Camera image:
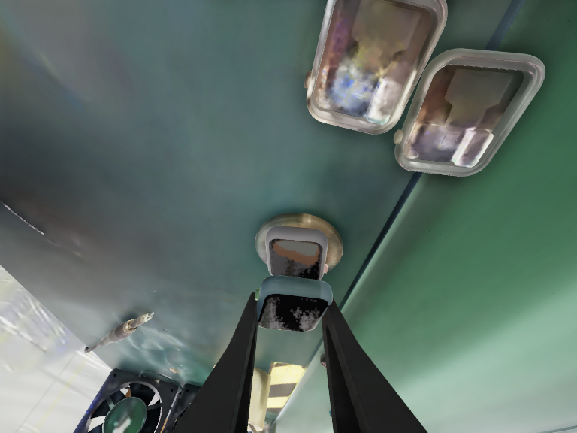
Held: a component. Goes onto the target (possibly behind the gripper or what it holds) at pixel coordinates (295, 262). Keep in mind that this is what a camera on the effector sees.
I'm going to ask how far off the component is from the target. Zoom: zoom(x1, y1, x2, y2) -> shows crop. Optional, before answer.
zoom(230, 220, 360, 350)
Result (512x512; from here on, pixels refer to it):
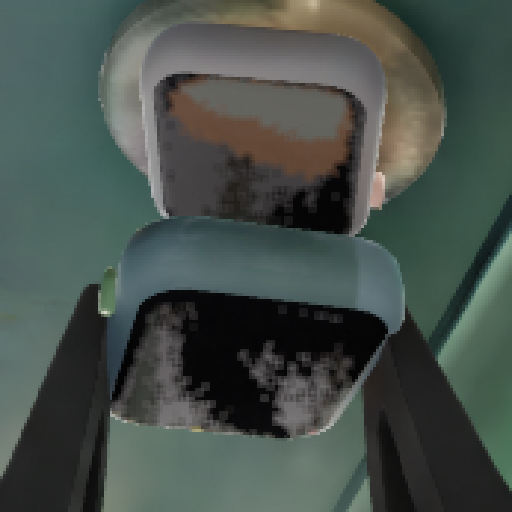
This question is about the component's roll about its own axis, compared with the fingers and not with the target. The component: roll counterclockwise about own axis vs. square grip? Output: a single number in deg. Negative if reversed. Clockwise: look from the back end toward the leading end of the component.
-10
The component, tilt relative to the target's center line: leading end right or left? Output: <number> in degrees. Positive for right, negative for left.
-8
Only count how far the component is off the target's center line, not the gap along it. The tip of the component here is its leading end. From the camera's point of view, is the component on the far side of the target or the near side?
The far side
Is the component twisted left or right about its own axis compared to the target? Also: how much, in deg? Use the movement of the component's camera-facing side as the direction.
Right, 13 degrees
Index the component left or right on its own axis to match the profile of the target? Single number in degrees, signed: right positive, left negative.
-13
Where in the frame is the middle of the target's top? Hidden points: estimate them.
[257, 167]
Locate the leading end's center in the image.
[240, 310]
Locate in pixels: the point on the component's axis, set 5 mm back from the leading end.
[240, 344]
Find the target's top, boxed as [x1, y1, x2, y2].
[147, 72, 373, 248]
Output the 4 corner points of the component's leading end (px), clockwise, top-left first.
[133, 204], [416, 241], [322, 391], [92, 367]
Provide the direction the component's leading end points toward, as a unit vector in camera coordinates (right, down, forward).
[0.00, -0.66, 0.75]
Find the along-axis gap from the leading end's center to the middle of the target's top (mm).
22 mm
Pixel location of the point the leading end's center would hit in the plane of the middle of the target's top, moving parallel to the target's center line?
[258, 183]
